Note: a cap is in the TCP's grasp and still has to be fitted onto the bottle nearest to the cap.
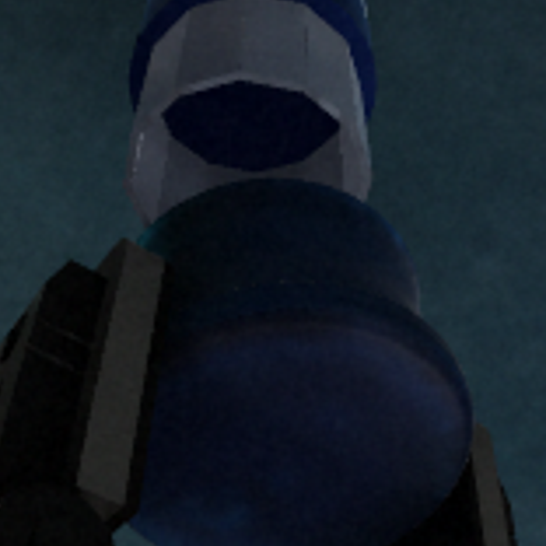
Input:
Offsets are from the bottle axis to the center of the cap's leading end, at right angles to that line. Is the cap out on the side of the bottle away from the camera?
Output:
Yes
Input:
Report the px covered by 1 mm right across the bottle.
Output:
6.3
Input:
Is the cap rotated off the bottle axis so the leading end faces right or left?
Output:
left
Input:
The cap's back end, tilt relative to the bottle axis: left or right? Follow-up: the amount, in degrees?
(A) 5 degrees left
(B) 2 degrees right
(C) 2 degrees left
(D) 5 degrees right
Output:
D
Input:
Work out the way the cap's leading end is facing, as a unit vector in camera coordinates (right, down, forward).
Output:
[-0.12, -0.53, 0.84]
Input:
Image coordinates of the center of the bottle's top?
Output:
(247, 181)
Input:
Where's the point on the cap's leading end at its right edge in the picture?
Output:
(416, 308)
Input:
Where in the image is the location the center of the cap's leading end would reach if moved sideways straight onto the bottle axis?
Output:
(243, 255)
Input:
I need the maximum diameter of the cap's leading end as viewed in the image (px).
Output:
307 px
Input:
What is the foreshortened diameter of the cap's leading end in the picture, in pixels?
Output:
246 px
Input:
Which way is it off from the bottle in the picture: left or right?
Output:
Right
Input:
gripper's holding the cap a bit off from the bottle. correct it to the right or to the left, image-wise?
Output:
to the left
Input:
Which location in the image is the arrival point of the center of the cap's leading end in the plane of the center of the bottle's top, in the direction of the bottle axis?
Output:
(267, 237)
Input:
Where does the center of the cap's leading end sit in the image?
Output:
(266, 312)
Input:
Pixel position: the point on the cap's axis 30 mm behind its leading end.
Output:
(286, 453)
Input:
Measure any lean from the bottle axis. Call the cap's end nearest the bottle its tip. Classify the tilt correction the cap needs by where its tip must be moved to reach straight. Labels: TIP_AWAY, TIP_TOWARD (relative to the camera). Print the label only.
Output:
TIP_TOWARD
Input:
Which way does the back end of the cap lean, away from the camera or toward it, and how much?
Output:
Toward the camera, 8 degrees.
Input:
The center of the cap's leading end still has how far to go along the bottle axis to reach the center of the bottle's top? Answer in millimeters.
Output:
18 mm
